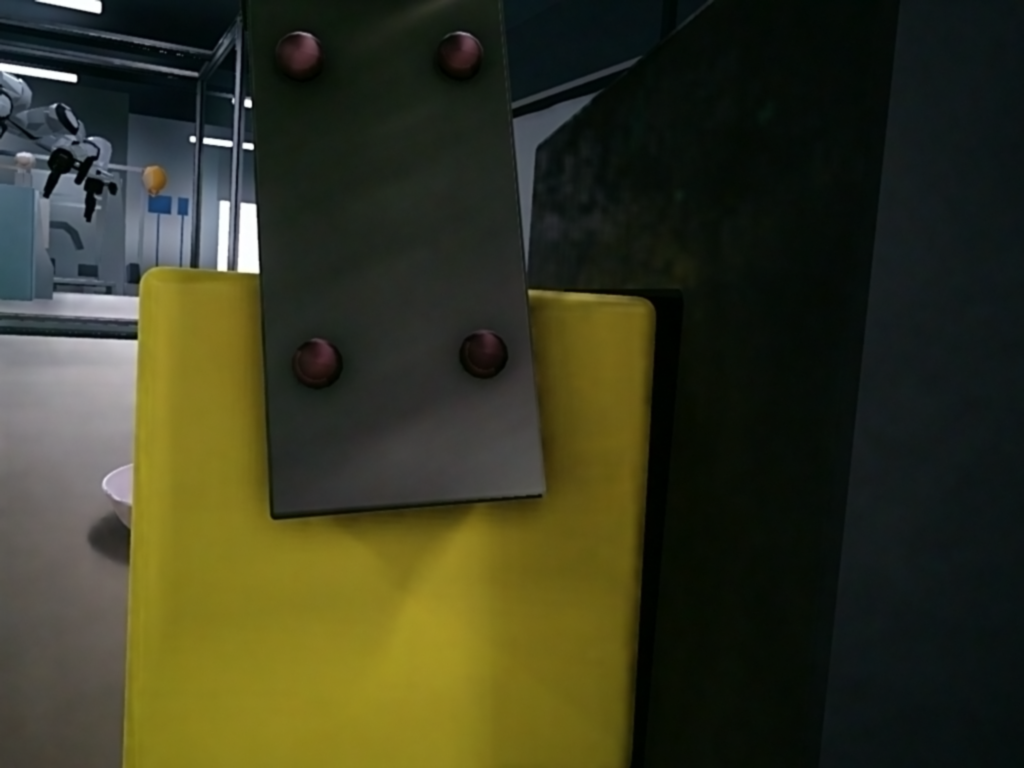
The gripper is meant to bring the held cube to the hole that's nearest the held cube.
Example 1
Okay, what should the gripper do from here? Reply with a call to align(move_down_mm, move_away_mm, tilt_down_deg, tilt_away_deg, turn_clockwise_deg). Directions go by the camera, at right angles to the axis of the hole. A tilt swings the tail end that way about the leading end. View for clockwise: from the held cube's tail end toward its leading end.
align(-0.3, 0.5, 0, 0, 3)
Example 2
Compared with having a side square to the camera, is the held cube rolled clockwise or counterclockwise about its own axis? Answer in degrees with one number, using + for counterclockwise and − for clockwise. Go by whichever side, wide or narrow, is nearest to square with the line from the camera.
-9
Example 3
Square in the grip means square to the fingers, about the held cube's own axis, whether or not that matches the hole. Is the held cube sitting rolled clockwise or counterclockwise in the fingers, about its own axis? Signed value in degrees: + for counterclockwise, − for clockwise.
-10
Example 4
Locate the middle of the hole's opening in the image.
(592, 497)
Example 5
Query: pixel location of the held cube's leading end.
(589, 499)
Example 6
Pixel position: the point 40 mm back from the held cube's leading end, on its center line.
(264, 490)
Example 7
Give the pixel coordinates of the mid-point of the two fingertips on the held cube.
(401, 542)
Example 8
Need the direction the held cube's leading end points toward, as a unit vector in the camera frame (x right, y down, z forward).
[0.99, 0.05, 0.16]
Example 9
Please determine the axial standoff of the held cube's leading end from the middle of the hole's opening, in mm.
0.5 mm
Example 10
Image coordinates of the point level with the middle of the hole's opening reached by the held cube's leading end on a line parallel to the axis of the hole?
(593, 499)
